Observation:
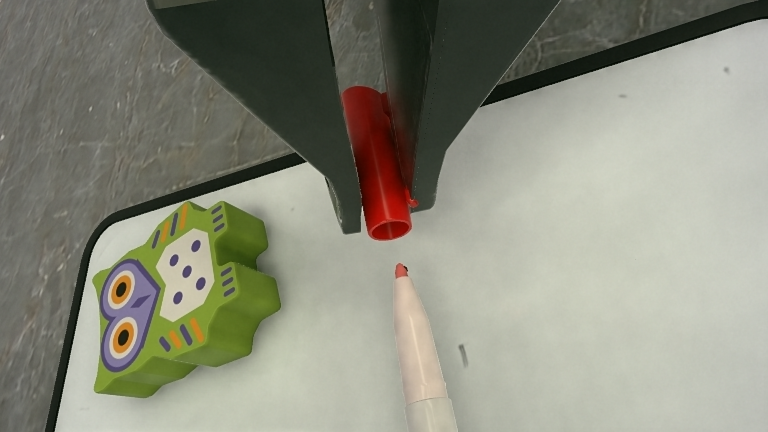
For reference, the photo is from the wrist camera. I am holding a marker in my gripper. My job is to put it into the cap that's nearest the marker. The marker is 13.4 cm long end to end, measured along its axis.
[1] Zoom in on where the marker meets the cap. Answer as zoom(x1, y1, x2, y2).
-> zoom(280, 160, 510, 390)
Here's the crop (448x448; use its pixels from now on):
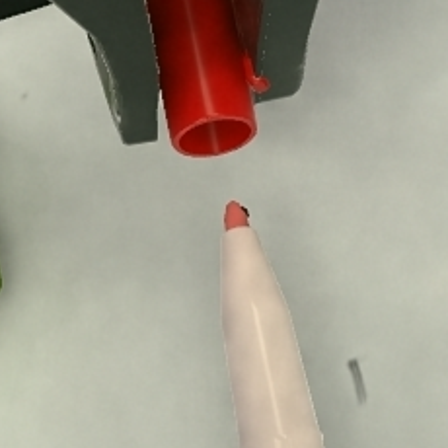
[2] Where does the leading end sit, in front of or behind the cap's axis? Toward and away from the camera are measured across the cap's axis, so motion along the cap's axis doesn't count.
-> Behind
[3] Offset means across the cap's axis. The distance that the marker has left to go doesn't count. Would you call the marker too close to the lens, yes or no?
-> No
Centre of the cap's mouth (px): (215, 137)
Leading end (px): (232, 201)
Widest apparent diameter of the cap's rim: 74 px
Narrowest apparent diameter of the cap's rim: 33 px
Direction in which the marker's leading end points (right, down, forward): [-0.17, -0.86, 0.49]
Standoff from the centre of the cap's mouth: 6 mm
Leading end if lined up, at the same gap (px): (224, 180)
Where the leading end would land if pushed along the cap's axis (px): (224, 160)
